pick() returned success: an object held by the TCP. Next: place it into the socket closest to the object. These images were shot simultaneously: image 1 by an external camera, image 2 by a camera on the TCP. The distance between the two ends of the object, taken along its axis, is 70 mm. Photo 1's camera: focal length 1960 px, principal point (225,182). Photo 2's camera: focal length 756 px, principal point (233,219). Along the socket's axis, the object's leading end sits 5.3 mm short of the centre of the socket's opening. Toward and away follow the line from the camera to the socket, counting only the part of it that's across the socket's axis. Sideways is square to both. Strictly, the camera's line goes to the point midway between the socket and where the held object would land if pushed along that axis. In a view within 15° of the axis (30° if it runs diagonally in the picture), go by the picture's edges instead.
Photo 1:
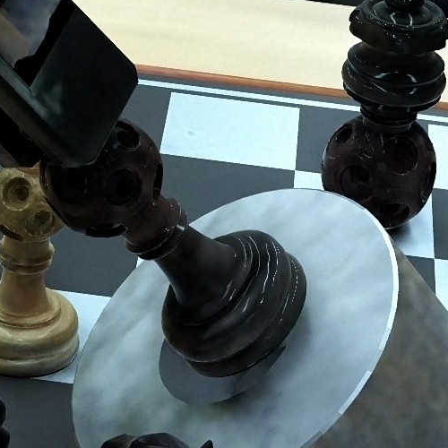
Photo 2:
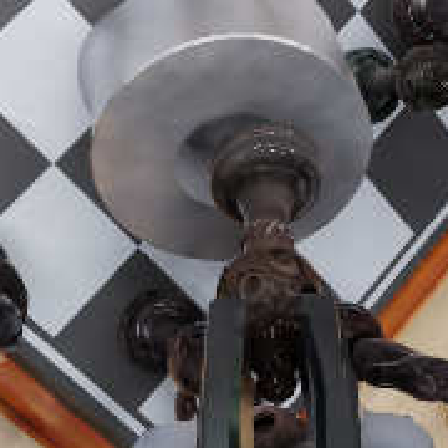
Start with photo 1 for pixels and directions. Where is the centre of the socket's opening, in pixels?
(227,336)
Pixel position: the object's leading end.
(247,316)
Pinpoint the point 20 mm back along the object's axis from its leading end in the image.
(184,254)
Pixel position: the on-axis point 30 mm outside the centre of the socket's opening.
(144,245)
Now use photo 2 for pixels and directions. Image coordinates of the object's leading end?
(265,165)
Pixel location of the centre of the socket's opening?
(233,162)
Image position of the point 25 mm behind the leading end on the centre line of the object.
(268,233)
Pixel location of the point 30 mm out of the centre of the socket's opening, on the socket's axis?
(247,241)
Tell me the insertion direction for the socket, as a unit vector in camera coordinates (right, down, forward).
[-0.11, -0.67, 0.74]
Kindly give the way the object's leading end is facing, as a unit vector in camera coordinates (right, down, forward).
[-0.01, -0.68, 0.73]
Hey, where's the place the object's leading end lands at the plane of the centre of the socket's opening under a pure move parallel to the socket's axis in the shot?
(262,153)
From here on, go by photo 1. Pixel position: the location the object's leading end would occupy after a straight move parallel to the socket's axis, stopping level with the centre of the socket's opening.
(260,332)
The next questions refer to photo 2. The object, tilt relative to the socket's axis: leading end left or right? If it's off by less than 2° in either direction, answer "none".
Right
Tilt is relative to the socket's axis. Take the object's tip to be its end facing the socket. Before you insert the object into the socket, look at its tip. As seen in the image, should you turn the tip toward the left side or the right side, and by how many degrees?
The left side, 6.0 degrees
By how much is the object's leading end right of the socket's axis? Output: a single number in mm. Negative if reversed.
8
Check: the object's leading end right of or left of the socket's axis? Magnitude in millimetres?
8 mm right
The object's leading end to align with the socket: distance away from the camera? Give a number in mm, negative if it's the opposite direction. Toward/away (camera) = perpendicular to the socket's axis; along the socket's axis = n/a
1
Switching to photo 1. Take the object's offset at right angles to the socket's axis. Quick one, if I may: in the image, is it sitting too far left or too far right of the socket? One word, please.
right
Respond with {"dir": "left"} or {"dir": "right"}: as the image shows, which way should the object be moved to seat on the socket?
{"dir": "left"}
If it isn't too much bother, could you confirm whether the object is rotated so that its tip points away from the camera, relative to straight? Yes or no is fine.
No
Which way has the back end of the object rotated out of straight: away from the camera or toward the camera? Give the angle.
Away from the camera, 5.1°
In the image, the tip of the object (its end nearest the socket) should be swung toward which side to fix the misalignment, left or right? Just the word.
left
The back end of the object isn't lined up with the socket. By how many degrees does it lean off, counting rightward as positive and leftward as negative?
-3.2°
